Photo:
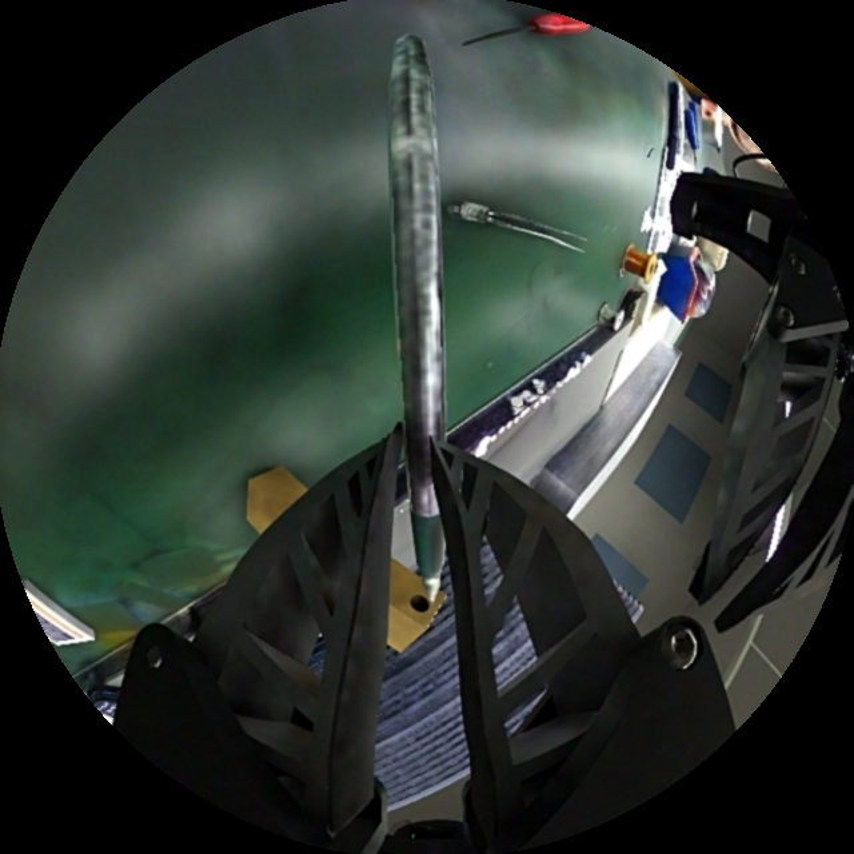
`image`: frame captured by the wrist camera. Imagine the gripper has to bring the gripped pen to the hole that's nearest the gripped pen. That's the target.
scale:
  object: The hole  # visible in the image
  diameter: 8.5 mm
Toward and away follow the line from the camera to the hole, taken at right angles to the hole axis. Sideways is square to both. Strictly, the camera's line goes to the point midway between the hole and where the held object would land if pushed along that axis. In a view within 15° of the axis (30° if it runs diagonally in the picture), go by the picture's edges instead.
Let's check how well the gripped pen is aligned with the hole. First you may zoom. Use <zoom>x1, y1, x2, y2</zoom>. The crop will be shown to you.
<zoom>380, 520, 520, 660</zoom>
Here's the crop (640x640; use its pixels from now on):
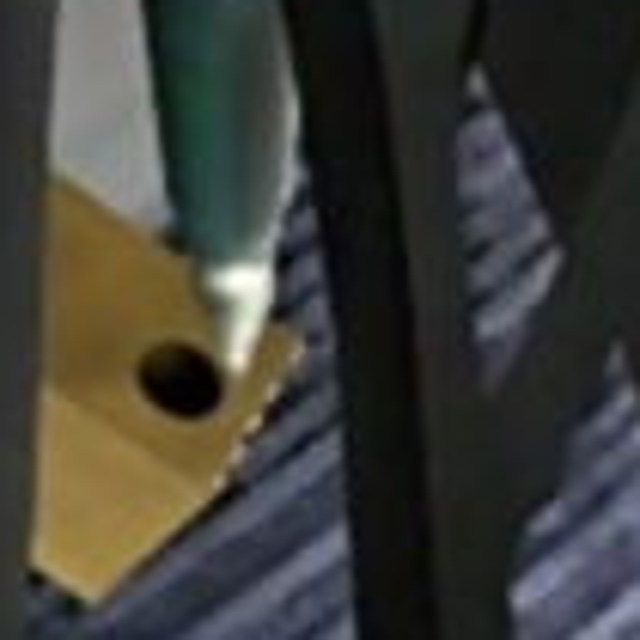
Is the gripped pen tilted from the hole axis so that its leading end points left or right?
right
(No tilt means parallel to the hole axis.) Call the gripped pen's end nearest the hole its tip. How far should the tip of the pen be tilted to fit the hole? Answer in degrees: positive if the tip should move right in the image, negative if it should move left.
-21°
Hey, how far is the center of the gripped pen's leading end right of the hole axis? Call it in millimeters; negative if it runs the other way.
4
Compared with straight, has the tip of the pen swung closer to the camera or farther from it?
farther
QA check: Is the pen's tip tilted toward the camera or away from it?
The tip is tilted 15° away from the camera.
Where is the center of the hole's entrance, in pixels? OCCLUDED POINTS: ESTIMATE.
(180,380)
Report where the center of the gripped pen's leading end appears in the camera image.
(237,375)
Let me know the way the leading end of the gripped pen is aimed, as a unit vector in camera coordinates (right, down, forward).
[0.04, 0.90, 0.43]
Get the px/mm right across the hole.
10.9
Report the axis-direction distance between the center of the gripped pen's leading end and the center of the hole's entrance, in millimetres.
3
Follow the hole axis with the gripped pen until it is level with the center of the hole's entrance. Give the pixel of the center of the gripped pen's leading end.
(223,391)
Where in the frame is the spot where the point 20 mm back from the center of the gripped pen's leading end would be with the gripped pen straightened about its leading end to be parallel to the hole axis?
(342,259)
